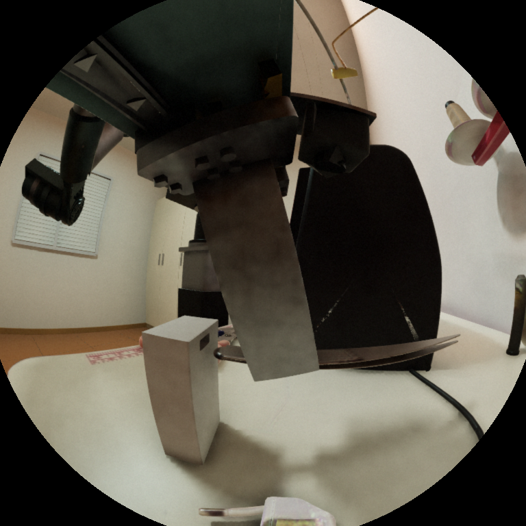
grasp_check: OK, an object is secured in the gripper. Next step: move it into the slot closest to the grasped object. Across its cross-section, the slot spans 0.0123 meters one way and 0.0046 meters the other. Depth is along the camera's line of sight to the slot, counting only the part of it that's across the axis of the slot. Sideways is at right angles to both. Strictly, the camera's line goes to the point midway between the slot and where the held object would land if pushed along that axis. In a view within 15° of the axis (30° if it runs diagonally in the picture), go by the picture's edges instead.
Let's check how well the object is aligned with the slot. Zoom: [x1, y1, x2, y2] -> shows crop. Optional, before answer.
[160, 320, 260, 420]
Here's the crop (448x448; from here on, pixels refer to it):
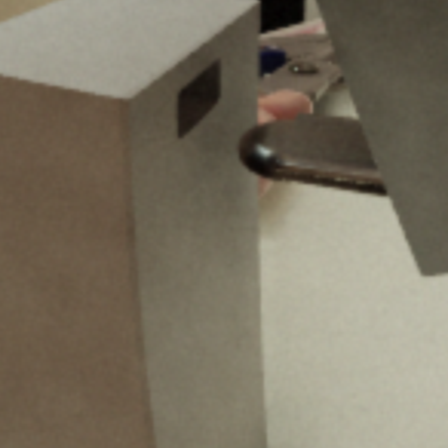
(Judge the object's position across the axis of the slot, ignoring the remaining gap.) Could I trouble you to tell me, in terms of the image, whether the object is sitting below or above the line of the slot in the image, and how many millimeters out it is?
Below, 3 mm
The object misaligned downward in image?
Yes
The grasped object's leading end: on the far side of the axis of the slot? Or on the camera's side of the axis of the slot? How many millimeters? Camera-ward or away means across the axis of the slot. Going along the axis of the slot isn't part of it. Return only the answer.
Far side, 6 mm
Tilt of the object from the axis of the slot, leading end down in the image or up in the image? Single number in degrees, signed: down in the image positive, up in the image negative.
-1
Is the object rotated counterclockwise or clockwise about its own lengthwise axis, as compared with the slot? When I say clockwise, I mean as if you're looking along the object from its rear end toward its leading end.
Counterclockwise
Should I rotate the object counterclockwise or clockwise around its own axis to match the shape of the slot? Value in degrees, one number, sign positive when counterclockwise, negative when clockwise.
-12
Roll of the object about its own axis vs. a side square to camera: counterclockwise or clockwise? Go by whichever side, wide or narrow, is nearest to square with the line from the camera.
Counterclockwise
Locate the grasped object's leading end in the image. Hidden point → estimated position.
[239, 139]
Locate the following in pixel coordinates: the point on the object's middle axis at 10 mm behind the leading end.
[343, 154]
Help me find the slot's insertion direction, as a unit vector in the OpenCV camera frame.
[-1.00, -0.05, 0.04]
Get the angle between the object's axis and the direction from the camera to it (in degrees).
76°
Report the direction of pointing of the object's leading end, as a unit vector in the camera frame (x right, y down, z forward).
[-1.00, -0.07, 0.04]
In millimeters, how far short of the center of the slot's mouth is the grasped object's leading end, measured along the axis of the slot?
3 mm
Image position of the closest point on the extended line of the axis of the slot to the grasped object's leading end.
[226, 101]
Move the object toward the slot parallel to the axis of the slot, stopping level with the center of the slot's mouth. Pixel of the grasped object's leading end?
[214, 135]
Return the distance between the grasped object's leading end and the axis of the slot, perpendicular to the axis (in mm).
7 mm
